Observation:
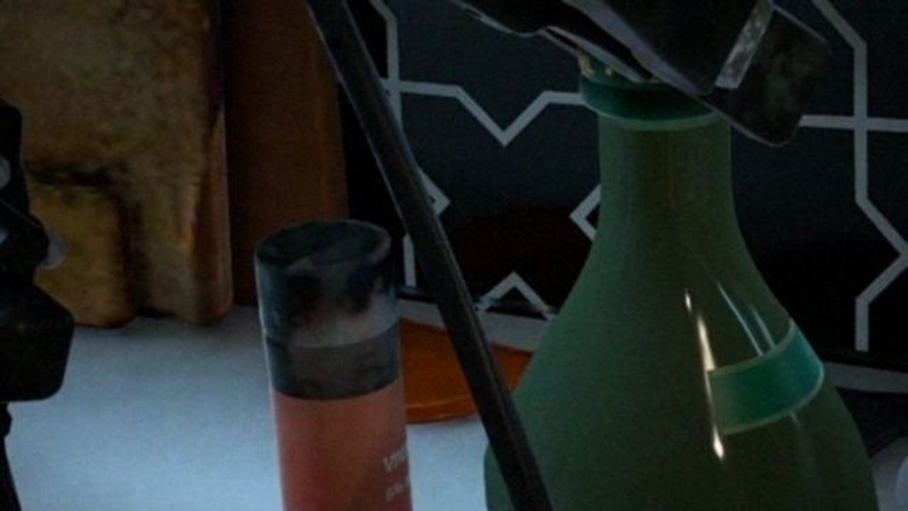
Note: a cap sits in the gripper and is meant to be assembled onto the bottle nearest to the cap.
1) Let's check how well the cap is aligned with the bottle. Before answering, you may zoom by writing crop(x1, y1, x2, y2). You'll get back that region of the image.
crop(530, 0, 800, 270)
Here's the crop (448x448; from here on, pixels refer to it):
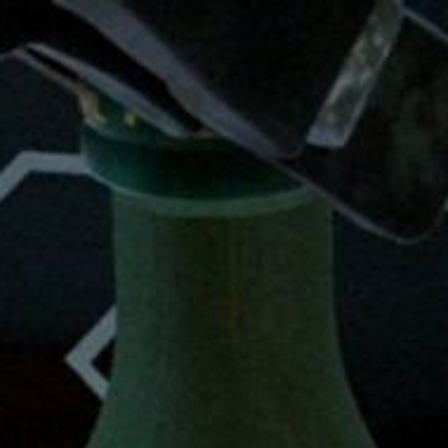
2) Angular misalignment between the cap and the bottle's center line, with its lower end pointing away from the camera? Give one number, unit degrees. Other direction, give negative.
1
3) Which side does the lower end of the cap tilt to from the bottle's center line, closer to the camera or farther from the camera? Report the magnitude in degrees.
Farther, 1°
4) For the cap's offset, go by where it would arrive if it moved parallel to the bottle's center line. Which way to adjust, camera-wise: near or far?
Far.
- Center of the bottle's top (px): [221, 184]
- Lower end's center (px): [219, 162]
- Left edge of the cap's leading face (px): [81, 166]
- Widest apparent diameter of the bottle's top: 220 px
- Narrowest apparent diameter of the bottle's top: 65 px
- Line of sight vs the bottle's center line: 73°
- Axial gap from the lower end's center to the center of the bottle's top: 4.3 mm
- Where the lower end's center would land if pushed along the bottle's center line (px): [220, 199]
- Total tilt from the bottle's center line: 1°
